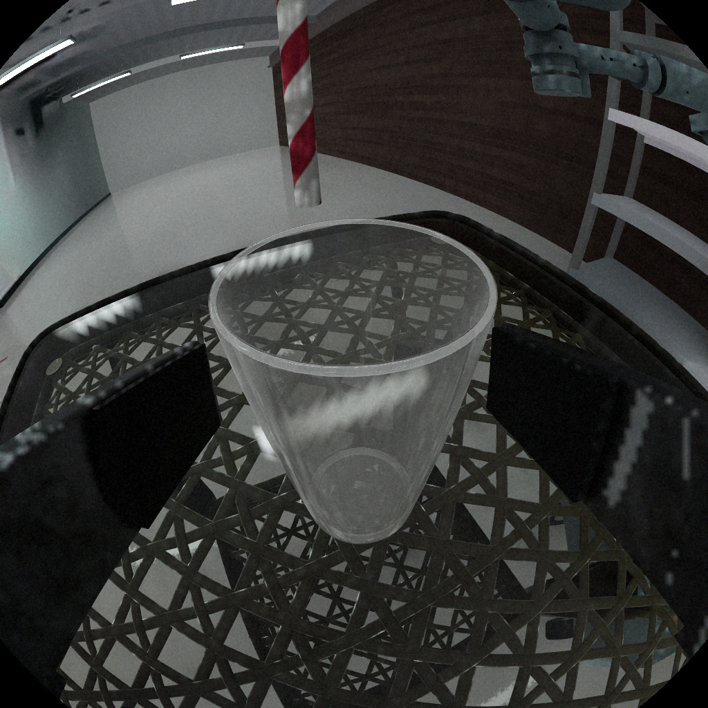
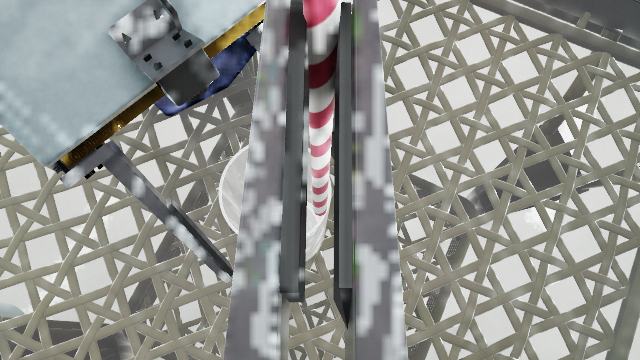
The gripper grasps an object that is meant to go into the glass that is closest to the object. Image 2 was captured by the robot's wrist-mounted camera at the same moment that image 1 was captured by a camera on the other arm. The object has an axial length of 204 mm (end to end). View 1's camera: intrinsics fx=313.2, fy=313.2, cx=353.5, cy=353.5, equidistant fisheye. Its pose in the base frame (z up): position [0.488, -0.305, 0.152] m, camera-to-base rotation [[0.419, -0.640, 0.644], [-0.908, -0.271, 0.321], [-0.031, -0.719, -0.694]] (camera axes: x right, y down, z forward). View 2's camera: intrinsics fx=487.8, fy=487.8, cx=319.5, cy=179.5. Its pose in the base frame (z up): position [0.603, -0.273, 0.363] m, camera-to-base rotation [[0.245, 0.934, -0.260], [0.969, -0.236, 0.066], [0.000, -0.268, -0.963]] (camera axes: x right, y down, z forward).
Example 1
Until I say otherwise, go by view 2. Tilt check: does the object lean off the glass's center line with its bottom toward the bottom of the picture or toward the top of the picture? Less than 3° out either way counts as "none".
none
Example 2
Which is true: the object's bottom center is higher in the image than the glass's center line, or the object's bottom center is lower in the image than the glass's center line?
lower
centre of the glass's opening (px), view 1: (351, 265)
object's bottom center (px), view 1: (308, 204)
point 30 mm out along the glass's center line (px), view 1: (345, 109)
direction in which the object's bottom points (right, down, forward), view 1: [0.04, 0.71, 0.70]
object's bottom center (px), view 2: (320, 209)
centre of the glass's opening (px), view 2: (274, 190)
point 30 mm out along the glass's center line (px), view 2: (269, 174)
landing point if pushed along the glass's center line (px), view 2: (320, 212)
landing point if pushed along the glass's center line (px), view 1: (311, 226)
